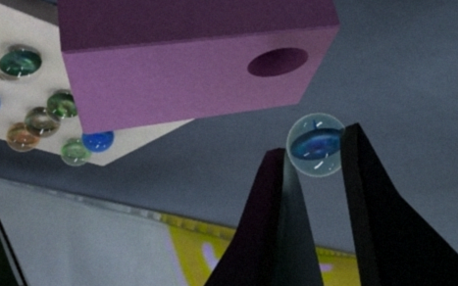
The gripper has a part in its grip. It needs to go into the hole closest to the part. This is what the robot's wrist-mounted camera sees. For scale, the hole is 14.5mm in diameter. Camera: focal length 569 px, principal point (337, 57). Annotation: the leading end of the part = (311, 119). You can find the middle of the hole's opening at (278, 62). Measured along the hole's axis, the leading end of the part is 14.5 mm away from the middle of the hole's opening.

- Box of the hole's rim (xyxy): [247, 47, 308, 76]
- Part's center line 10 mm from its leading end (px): (321, 156)
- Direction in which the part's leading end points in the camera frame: [-0.24, -0.74, 0.63]
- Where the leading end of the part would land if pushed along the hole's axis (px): (297, 63)
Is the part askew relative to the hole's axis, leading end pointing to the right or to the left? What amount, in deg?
Right, 1 degree
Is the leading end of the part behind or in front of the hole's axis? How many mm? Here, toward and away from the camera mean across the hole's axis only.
Behind, 3.1 mm
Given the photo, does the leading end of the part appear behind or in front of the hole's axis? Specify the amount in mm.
Behind, 3.1 mm
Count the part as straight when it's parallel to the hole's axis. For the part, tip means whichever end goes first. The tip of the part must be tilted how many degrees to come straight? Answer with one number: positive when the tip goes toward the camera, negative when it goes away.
+16°
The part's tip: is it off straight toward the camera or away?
Away, by 16°.
